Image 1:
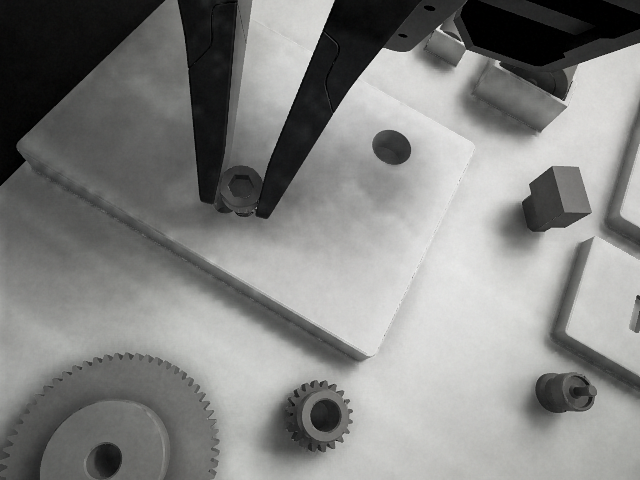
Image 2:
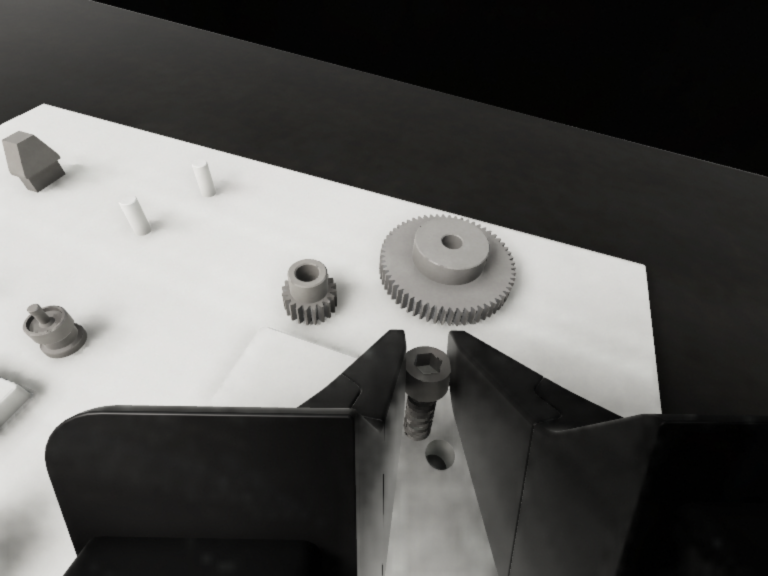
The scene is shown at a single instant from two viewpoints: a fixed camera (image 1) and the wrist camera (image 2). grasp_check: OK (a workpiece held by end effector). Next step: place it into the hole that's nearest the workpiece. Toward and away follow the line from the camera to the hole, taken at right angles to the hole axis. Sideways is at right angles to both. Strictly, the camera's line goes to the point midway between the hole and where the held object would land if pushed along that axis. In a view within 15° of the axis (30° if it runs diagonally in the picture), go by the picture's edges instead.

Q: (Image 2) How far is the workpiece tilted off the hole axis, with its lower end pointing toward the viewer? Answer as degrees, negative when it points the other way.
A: +11

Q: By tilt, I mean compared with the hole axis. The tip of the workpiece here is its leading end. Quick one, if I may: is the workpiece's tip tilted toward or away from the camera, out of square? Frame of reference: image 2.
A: Toward

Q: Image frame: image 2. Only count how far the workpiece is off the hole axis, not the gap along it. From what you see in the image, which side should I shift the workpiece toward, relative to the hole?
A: The right

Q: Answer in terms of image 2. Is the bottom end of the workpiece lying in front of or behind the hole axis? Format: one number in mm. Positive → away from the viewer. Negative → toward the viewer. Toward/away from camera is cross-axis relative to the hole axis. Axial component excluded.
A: +0.1

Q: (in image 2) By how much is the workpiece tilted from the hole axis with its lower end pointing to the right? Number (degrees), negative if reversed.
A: +6

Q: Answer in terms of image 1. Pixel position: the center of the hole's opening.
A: (225, 202)

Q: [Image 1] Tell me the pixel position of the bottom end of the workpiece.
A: (244, 206)

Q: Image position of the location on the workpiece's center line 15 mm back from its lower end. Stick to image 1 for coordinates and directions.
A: (242, 196)

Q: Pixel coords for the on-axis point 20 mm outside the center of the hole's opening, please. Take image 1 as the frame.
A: (223, 176)

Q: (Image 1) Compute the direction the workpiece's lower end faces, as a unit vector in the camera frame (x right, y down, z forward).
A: [-0.13, 0.13, 0.98]

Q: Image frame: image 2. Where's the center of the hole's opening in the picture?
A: (440, 454)

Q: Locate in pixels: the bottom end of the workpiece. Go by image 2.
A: (416, 428)

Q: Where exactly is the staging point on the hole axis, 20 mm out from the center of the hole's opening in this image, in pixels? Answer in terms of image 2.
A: (452, 429)

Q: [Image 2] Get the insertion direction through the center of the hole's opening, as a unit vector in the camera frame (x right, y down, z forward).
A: [-0.07, 0.65, 0.76]

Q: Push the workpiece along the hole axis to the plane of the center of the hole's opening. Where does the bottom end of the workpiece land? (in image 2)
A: (413, 440)

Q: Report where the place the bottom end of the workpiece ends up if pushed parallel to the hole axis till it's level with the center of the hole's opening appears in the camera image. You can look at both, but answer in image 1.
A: (244, 216)

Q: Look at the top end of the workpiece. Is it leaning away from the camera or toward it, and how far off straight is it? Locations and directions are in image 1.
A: Toward the camera, 13 degrees

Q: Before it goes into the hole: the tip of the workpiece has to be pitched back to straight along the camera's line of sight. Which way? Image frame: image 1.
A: Toward the lens
